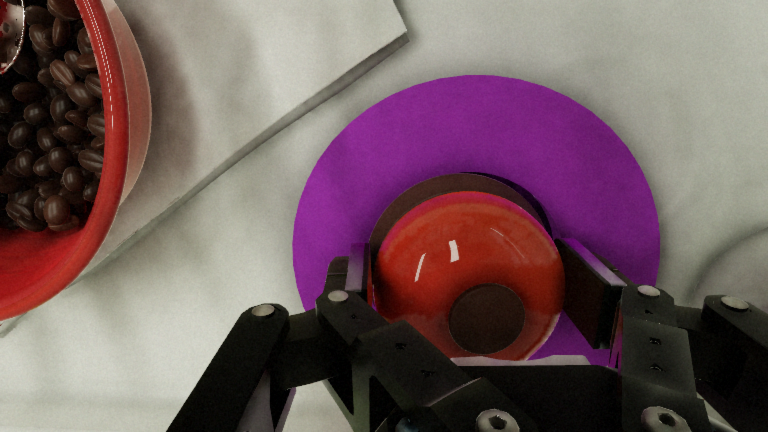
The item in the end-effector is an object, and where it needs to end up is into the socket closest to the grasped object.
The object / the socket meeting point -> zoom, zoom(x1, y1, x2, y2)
zoom(220, 22, 630, 432)
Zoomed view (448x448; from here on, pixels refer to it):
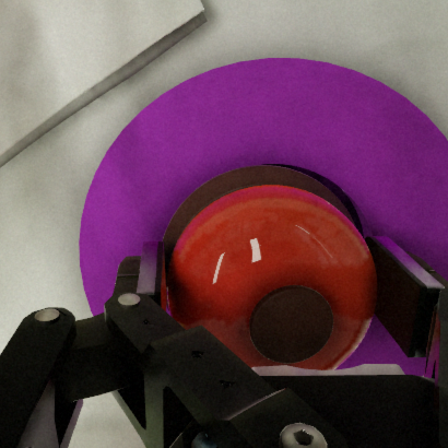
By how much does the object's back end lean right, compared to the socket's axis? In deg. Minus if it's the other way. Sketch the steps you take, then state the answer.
Leading end at (257, 264)
30 mm back along its center line: (278, 301)
If it were straight, that would be at (262, 300)
The difference has a component of 15.1 px right
At about 3.45 px/mm, that's 15.1 / 3.45 = 4.4 mm
Its back end leans asin(4.4 / 30) = 8° that way, so its leading end points left
Answer: 8
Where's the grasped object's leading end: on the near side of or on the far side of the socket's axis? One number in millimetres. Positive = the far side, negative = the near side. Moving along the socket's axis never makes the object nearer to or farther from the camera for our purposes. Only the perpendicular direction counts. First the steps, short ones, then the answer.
Leading end at (257, 264), socket at (270, 264)
Gap along the axis ≈ 4.1 mm
Pushed straight in, it lands at (257, 260)
Its miss has a component of 5.5 px to the near side
Scale that way ≈ 2.61 px/mm
Offset = 5.5 / 2.61 = 2.1 mm
Answer: -2.1
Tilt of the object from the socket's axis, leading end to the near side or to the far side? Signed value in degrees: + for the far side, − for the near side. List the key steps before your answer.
Leading end at (257, 264)
30 mm back along its center line: (278, 301)
If it were straight, that would be at (262, 300)
The difference has a component of 4.0 px to the far side
At about 3.16 px/mm, that's 4.0 / 3.16 = 1.3 mm
Its back end leans asin(1.3 / 30) = 2° that way, so its leading end points to the near side
Answer: -2
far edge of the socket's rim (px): (285, 354)
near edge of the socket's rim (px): (253, 165)
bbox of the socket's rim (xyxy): [172, 164, 375, 355]
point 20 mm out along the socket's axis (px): (274, 286)
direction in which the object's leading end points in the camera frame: [-0.04, -0.26, 0.97]
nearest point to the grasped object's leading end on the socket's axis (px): (271, 268)
